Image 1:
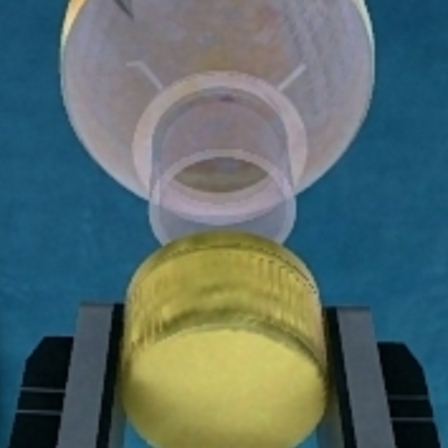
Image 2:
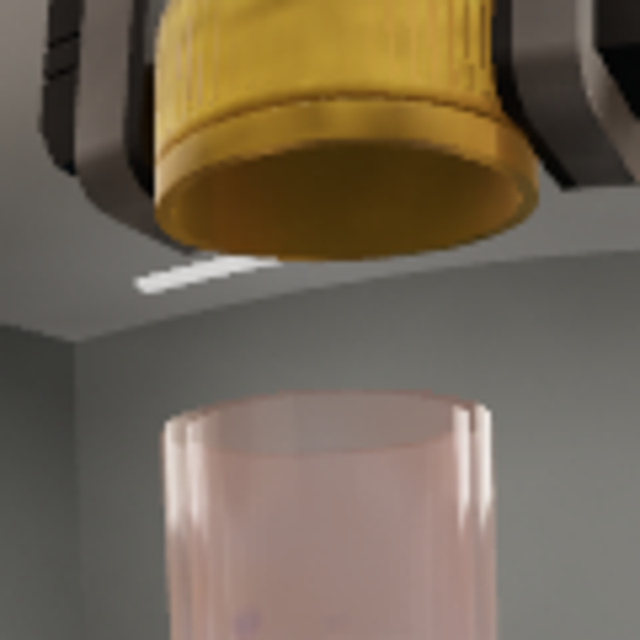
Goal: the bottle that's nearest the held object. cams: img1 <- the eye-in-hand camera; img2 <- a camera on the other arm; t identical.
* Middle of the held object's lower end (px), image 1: [222, 309]
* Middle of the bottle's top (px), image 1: [222, 211]
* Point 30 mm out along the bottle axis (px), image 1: [224, 326]
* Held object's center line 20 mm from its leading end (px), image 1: [224, 399]
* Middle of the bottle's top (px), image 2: [326, 423]
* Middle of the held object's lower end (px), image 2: [346, 206]
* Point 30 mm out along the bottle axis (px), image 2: [321, 98]
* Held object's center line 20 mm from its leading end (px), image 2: [342, 14]
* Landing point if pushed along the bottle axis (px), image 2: [351, 432]
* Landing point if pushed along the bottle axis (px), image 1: [220, 232]
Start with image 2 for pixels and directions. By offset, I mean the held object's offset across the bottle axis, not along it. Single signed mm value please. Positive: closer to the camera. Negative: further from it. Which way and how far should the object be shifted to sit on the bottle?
4
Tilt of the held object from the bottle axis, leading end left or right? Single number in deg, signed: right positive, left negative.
0
